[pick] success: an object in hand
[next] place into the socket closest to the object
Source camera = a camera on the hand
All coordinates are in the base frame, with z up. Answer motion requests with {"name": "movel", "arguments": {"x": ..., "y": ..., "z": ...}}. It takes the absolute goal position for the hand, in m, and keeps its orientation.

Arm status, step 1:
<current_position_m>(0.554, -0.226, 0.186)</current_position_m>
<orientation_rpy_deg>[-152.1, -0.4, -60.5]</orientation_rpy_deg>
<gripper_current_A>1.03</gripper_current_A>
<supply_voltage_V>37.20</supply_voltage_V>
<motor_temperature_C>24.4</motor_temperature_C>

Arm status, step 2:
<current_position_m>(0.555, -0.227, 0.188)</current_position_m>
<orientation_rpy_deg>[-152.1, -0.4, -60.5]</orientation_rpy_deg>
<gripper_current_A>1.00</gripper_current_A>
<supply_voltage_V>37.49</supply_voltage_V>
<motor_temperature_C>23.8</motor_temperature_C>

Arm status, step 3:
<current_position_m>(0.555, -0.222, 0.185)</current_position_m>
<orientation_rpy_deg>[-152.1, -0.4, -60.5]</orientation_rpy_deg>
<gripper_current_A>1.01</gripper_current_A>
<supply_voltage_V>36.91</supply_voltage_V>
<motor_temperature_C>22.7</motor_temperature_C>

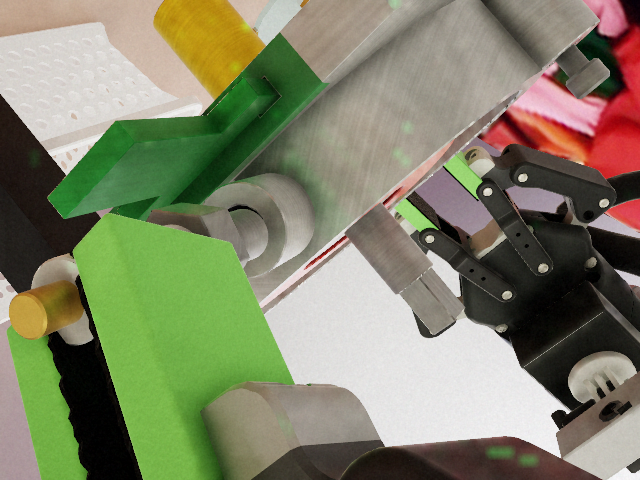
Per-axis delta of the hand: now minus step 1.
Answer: (0.001, 0.004, -0.001)
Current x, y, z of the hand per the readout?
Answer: (0.555, -0.222, 0.185)
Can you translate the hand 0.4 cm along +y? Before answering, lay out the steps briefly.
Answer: Now at (0.555, -0.222, 0.185)
Move by (0.000, 0.004, 0.000)
x: 0.555 + 0.000 = 0.555
y: -0.222 + 0.004 = -0.218
z: 0.185 + 0.000 = 0.185
So: {"name": "movel", "arguments": {"x": 0.555, "y": -0.218, "z": 0.185}}
